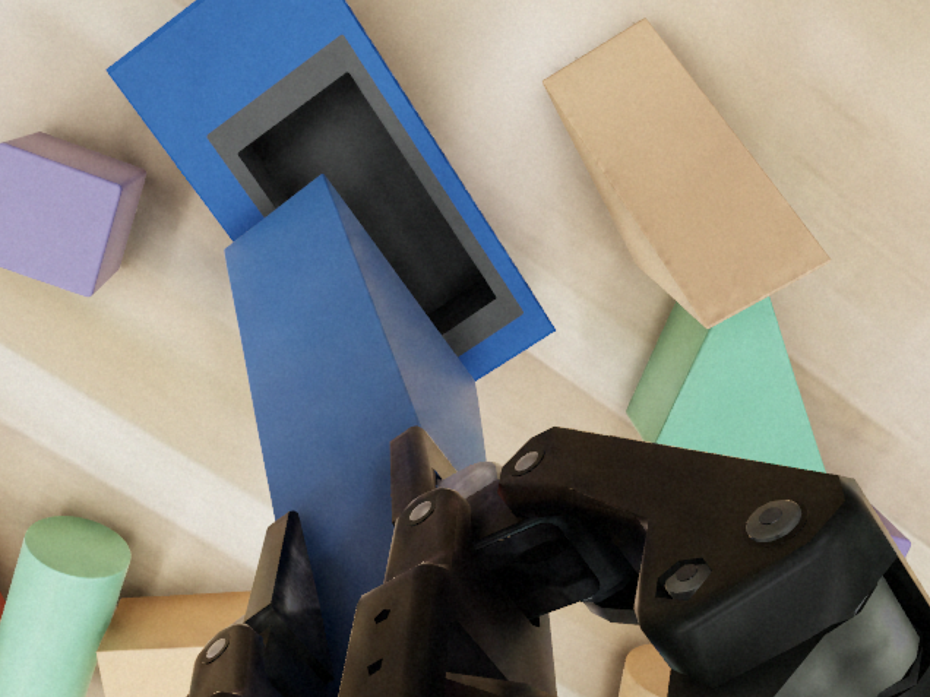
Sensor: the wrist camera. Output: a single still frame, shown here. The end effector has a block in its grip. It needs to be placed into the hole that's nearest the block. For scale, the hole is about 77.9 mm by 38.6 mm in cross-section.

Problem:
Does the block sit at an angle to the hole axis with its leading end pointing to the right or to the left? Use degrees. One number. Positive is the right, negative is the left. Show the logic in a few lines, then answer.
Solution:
Leading end at [352, 317]
50 mm back along its center line: [339, 364]
If it were straight, that would be at [348, 372]
The difference has a component of 9.1 px to the left
At about 4.11 px/mm, that's 9.1 / 4.11 = 2.2 mm
Its rear end leans asin(2.2 / 50) = 3° that way, so its leading end points to the right
=> +3

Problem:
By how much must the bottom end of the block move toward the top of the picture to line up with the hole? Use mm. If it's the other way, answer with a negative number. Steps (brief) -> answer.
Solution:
Leading end at [352, 317], hole at [370, 228]
Gap along the axis ≈ 6.8 mm
Pushed straight in, it lands at [352, 310]
Its miss has a component of 82.5 px toward the bottom of the picture
Scale that way ≈ 3.35 px/mm
Offset = 82.5 / 3.35 = 24.6 mm
=> +24.6

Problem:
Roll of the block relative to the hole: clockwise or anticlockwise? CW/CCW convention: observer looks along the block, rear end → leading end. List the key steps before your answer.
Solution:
Across its leading end, its midline runs from [272, 211] to [427, 416]
Matched to the hole, that would run from [276, 208] to [423, 418]
So it's rolled about 2° anticlockwise
=> Anticlockwise

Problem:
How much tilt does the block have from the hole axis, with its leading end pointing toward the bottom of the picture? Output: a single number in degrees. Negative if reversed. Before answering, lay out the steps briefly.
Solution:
Leading end at [352, 317]
50 mm back along its center line: [339, 364]
If it were straight, that would be at [348, 372]
The difference has a component of 7.9 px toward the top of the picture
At about 3.89 px/mm, that's 7.9 / 3.89 = 2.0 mm
Its rear end leans asin(2.0 / 50) = 2° that way, so its leading end points toward the bottom of the picture
=> +2

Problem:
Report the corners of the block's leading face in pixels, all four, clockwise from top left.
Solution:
[223, 248], [323, 172], [476, 382], [378, 448]

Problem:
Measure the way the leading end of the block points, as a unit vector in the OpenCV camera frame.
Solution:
[0.03, -0.32, 0.95]

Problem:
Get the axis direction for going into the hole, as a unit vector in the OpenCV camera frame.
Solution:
[-0.01, -0.36, 0.93]

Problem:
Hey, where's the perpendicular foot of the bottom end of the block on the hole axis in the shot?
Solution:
[370, 232]
